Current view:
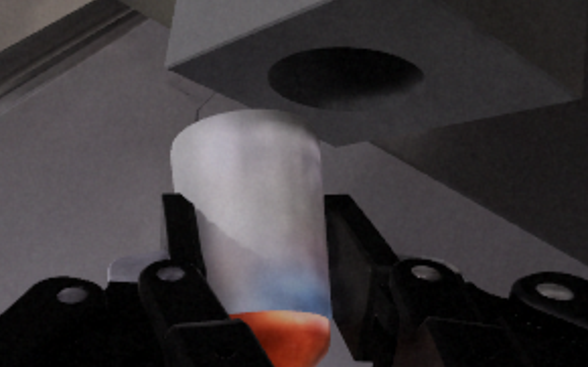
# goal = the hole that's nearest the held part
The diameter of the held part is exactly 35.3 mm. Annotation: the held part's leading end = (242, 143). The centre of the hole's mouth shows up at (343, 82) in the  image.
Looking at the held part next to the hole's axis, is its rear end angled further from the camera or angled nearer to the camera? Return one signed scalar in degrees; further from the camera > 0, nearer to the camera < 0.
-7
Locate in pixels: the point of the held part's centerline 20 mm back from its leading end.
(249, 219)
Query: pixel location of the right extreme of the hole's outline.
(424, 88)
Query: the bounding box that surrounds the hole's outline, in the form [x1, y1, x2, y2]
[267, 47, 425, 111]
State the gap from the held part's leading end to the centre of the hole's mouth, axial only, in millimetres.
18.1
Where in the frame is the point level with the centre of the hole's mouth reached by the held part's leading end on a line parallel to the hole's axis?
(253, 75)
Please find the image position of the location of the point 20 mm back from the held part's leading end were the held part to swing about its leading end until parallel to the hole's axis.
(230, 221)
